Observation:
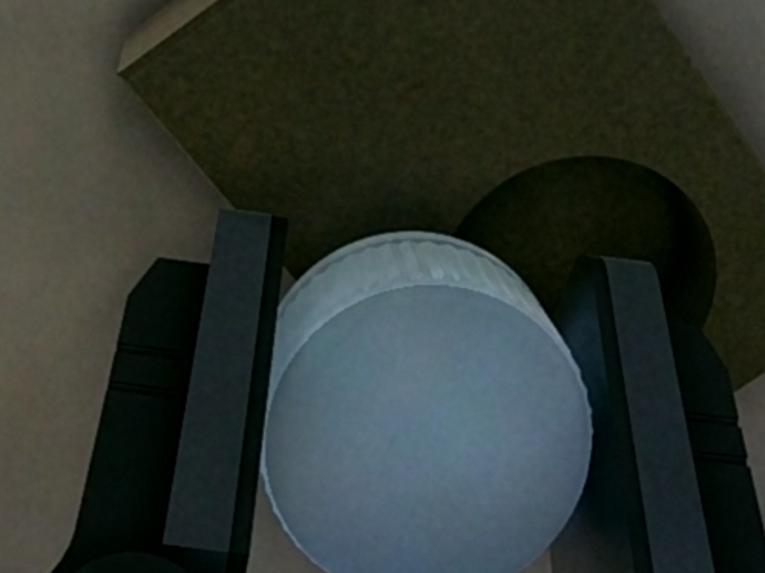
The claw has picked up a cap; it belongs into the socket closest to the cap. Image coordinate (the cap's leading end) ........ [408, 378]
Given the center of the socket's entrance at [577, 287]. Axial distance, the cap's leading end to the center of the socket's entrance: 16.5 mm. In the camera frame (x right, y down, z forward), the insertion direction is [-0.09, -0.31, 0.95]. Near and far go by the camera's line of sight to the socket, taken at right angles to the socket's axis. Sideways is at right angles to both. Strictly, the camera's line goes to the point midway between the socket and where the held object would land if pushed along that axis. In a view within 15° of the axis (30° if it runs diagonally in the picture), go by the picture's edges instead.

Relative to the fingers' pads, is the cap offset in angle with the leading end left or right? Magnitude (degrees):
0°
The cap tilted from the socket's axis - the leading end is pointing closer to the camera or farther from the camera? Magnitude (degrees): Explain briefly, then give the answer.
If it were straight, the cap would be seen about 32° from end-on
It's seen about 20° from end-on
Its tail end leans 32 - 20 = 12° closer to the camera, so its leading end points farther from the camera
Answer: 12° farther
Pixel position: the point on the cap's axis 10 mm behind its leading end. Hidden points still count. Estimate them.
[418, 413]
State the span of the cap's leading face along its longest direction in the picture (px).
301
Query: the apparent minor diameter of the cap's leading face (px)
289
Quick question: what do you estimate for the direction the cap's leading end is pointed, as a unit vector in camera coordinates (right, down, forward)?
[-0.06, -0.10, 0.99]
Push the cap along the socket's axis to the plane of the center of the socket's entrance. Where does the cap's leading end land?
[389, 300]
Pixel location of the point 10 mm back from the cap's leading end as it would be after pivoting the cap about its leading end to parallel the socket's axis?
[421, 434]
